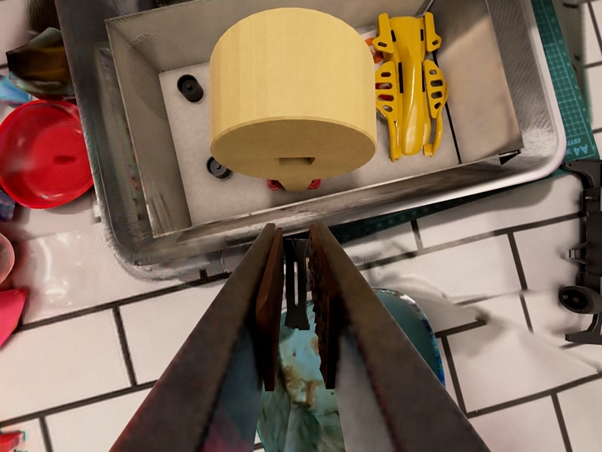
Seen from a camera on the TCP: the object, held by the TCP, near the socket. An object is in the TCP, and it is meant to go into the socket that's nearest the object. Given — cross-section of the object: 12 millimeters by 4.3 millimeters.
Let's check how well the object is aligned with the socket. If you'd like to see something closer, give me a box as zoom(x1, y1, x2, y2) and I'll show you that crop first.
zoom(170, 80, 390, 300)
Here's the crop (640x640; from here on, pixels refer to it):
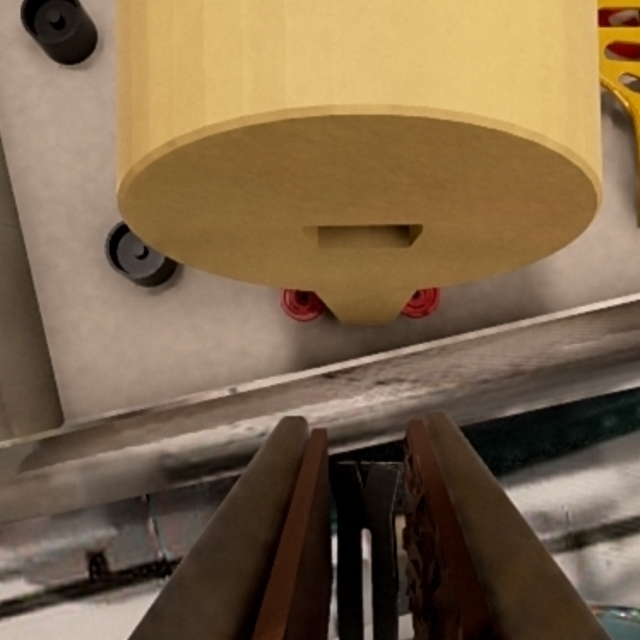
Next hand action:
Roll the object 21.5 deg clockwise, as seen from its tail end. Then push it straight in.
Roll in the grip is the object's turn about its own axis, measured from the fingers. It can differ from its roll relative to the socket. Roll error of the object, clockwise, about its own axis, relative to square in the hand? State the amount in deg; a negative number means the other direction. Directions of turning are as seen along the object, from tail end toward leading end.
-22.0
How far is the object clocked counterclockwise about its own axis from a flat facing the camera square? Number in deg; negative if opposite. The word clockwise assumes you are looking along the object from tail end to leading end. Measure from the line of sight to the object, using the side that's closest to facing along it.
22.0
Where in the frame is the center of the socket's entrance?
(363, 237)
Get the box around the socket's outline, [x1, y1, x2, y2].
[302, 224, 423, 248]
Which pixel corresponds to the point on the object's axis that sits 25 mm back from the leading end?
(371, 623)
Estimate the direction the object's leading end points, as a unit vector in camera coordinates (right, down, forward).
[-0.02, -1.00, 0.00]
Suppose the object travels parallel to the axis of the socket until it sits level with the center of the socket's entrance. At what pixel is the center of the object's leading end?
(364, 238)
